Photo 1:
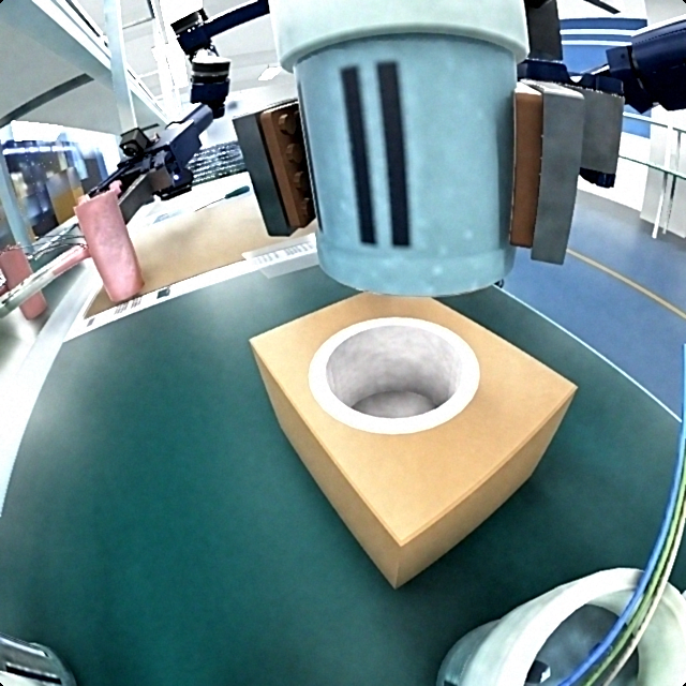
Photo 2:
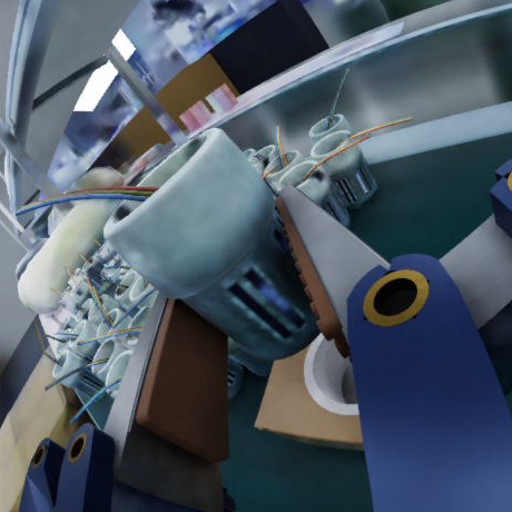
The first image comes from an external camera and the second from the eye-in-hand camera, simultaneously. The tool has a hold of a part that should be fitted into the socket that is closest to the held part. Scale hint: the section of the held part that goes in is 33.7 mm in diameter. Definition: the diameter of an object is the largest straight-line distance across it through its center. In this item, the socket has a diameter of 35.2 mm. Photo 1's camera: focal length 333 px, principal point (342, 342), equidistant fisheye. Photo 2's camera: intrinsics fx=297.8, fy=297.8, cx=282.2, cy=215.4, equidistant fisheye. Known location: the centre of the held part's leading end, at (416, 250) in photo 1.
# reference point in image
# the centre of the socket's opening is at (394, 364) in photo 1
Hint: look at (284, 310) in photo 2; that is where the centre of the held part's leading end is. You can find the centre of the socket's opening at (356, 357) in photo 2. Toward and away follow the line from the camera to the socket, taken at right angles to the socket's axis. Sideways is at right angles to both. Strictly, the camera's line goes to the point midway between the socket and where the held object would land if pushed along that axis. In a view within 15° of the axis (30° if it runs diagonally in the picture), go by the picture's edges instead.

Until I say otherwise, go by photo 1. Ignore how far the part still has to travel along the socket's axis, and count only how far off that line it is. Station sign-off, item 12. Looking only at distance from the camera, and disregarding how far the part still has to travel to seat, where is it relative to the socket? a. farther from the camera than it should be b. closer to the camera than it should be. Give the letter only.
b

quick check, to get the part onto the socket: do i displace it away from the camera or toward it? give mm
away from the camera, 8.9 mm

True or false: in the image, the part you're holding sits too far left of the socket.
False
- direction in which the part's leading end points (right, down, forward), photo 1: [0.12, 0.79, 0.60]
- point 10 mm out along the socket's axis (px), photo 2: (345, 347)
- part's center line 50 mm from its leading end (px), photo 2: (163, 184)
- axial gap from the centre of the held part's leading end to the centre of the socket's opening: 33.9 mm
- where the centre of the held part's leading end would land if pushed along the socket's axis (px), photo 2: (332, 353)
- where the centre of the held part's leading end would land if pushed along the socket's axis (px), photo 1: (414, 390)
